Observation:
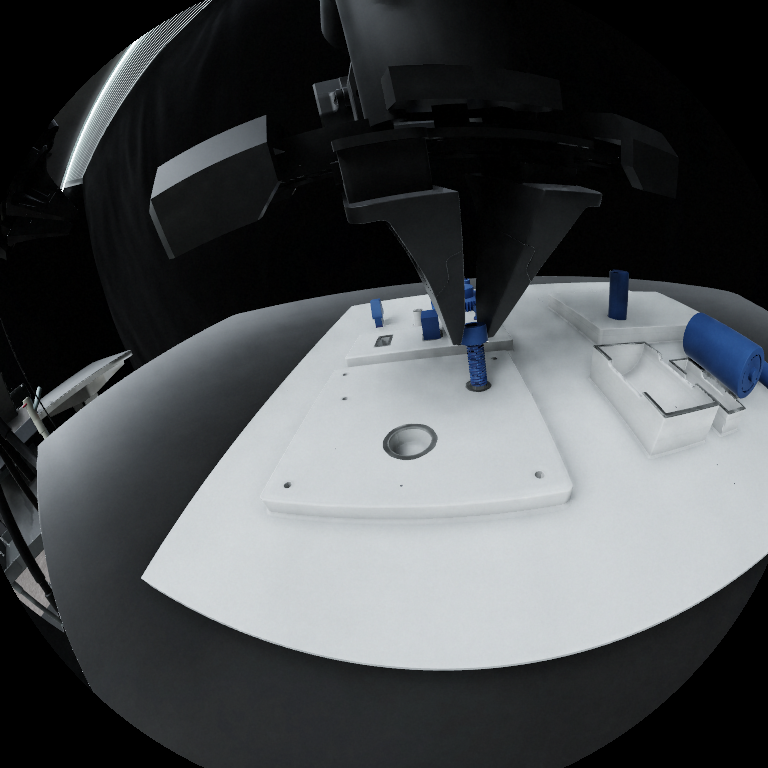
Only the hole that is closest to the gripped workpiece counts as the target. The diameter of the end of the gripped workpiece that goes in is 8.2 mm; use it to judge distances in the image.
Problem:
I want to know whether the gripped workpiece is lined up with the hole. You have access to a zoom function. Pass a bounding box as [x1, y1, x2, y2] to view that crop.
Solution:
[430, 320, 530, 420]
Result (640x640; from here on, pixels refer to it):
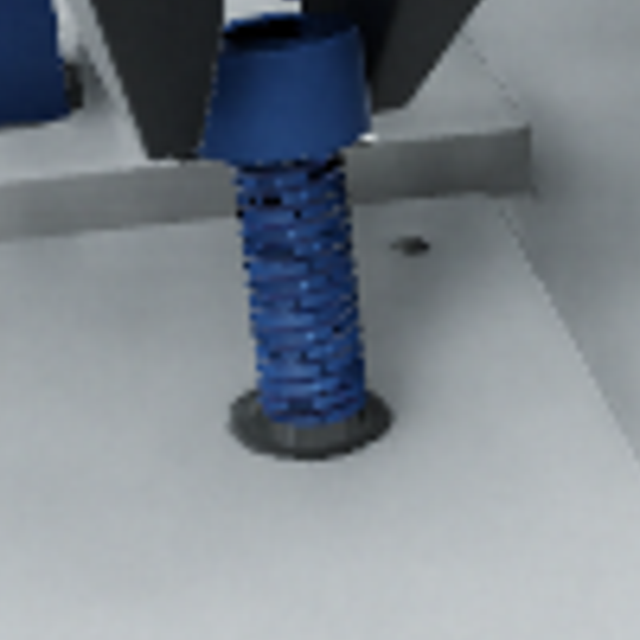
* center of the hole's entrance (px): (308, 417)
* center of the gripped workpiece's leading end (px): (314, 404)
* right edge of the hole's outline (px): (365, 415)
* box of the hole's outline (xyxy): [252, 389, 363, 447]
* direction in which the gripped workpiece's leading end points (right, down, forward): [0.22, 0.91, 0.34]
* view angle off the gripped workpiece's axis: 67°
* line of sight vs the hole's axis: 60°
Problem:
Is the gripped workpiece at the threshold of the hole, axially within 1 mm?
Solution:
no
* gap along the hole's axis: 3.8 mm
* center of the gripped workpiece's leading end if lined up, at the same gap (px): (306, 374)
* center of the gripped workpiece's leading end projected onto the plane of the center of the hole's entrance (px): (315, 448)
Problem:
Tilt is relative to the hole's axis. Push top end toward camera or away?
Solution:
toward
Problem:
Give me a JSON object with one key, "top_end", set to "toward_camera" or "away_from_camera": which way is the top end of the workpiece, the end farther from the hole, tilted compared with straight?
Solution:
{"top_end": "away_from_camera"}
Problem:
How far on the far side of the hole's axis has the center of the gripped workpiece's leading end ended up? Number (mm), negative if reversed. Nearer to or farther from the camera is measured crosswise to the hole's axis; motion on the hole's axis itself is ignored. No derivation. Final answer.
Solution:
-4.6
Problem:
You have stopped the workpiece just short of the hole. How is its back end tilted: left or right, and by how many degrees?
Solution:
Left, 4°
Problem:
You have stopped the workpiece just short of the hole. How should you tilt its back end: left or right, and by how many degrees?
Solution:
Right, 4°
